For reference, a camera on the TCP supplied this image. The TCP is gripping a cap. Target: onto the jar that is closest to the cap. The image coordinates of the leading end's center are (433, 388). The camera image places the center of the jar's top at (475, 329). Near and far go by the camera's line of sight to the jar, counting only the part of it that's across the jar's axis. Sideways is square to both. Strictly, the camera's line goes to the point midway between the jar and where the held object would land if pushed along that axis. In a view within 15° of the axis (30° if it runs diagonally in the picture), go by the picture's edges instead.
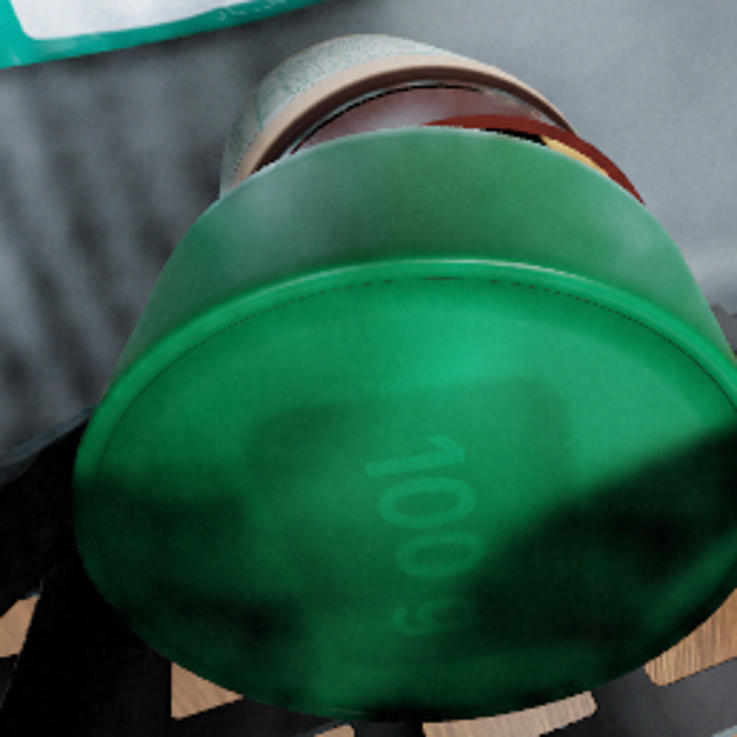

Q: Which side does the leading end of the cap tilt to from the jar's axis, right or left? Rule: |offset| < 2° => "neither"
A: right
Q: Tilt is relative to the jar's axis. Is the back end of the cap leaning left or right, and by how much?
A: Left, 17°
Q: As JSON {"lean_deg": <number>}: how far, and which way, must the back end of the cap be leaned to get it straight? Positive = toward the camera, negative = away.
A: {"lean_deg": 3}
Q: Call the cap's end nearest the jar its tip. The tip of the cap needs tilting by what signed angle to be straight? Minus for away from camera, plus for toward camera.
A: -3°
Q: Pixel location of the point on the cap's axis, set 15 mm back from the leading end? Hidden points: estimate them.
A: (435, 480)
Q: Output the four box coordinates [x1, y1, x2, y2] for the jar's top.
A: [253, 114, 664, 504]
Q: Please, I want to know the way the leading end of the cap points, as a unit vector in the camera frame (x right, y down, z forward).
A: [-0.08, -0.57, 0.82]
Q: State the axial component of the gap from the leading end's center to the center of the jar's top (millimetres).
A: 12
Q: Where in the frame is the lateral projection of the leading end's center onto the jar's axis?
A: (504, 370)
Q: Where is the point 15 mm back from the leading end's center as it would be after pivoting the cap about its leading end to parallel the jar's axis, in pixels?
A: (470, 458)
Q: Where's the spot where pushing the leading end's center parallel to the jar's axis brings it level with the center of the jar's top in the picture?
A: (411, 344)
